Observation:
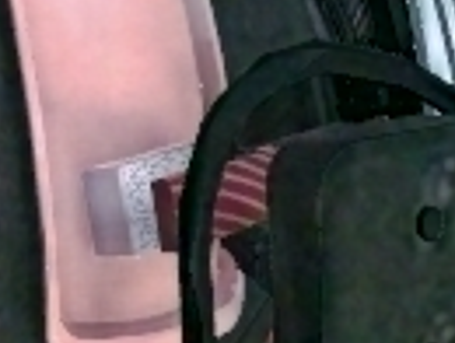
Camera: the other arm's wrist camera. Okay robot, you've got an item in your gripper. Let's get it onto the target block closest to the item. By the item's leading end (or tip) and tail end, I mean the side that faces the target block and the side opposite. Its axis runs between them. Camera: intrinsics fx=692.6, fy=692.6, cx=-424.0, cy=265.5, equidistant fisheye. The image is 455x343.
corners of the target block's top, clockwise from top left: (119, 165), (209, 138), (223, 221), (135, 260)
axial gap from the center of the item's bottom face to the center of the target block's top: 31.7 mm
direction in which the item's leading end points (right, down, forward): [0.05, -0.05, 1.00]

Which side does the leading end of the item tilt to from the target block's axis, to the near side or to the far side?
far side
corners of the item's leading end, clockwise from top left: (147, 181), (262, 146), (272, 208), (158, 252)

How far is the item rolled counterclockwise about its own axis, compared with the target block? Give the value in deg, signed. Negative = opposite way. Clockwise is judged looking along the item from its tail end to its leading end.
0

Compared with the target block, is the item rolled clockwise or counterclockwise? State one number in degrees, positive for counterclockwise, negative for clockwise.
0

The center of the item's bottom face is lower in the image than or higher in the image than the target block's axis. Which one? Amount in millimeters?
lower, 1.2 mm

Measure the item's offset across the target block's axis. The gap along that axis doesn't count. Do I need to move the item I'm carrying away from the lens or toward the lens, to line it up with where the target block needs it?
I need to move it away from the lens.

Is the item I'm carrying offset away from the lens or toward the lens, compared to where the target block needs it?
It's offset toward the lens.
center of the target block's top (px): (176, 195)
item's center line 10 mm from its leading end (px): (235, 194)
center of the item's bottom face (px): (216, 195)
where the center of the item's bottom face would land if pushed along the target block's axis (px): (157, 200)
